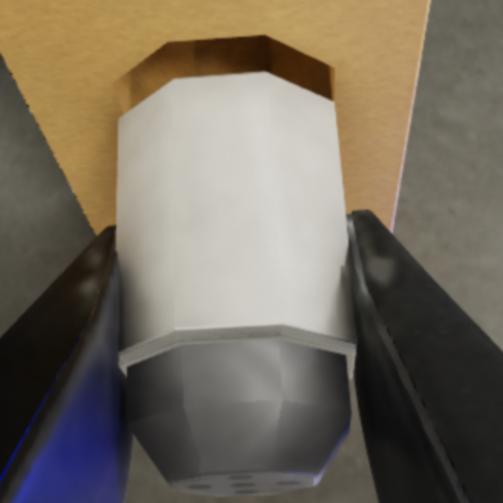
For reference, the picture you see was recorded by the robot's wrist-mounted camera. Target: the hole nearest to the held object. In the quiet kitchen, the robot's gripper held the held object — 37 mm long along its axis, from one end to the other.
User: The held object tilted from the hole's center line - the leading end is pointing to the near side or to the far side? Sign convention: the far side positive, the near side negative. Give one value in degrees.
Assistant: 0.1

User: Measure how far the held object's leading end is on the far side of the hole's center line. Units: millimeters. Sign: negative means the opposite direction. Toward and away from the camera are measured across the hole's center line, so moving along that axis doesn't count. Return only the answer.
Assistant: 1.5

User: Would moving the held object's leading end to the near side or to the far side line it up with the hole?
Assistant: near side

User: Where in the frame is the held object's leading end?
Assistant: [229, 127]

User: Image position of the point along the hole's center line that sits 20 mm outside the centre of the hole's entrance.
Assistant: [231, 274]

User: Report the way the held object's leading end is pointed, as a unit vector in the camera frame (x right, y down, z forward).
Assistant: [-0.03, -0.88, 0.47]

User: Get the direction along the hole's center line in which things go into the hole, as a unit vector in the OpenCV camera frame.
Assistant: [-0.02, -0.88, 0.47]

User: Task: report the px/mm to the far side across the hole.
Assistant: 4.8

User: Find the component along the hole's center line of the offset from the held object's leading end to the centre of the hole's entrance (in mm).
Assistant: 2.6

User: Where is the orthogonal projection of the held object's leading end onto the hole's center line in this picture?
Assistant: [227, 120]

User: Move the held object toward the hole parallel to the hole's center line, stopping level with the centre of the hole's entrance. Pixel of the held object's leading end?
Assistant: [228, 106]
